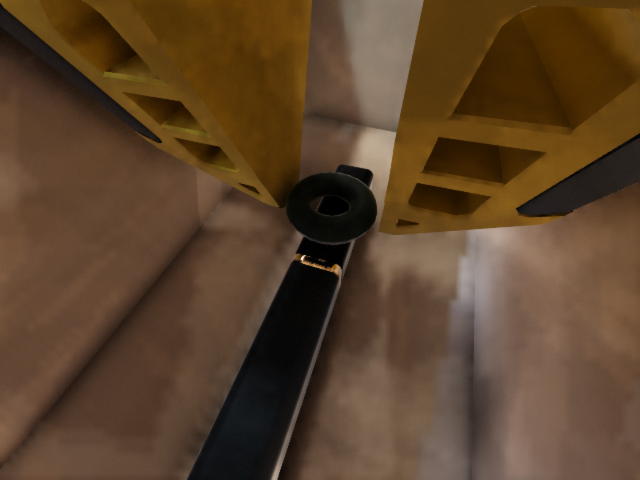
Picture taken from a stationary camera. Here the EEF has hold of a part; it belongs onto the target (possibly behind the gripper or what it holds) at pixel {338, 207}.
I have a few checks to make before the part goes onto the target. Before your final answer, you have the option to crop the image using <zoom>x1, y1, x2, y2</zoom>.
<zoom>210, 130, 520, 440</zoom>
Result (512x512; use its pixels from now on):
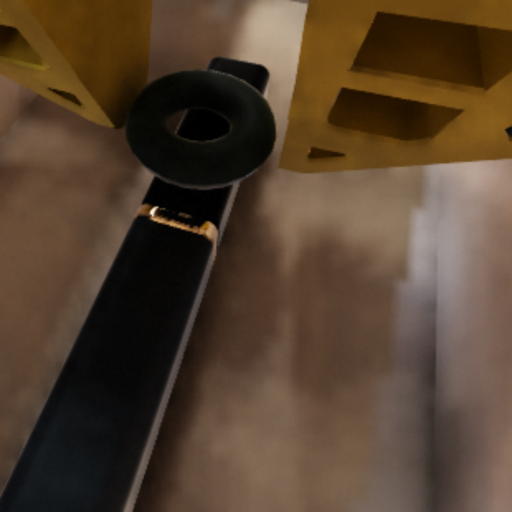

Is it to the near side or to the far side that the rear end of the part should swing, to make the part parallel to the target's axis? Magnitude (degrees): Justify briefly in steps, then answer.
If it were straight, the part would be seen about 42° from end-on
It's seen about 47° from end-on
Its rear end leans 47 - 42 = 5° to the far side, so its bottom points to the near side
Answer: 5° to the near side

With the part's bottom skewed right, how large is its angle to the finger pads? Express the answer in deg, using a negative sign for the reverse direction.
0

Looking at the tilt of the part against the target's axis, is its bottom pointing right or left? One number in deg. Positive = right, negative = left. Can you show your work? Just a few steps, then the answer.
Bottom at [199, 137]
10 mm back along its center line: [201, 92]
If it were straight, that would be at [199, 95]
The difference has a component of 2.0 px right
At about 6.21 px/mm, that's 2.0 / 6.21 = 0.3 mm
Its rear end leans asin(0.3 / 10) = 2° that way, so its bottom points left
Answer: -2

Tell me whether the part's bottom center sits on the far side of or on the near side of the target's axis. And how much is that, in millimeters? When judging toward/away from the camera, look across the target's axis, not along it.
6.5 mm to the near side
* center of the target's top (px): [211, 127]
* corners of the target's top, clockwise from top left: [212, 52], [270, 64], [210, 234], [135, 212]
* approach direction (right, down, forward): [0.03, 0.59, 0.81]
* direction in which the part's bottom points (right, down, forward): [-0.01, 0.65, 0.76]
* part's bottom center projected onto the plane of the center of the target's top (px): [199, 152]
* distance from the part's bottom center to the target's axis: 6.9 mm
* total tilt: 5°
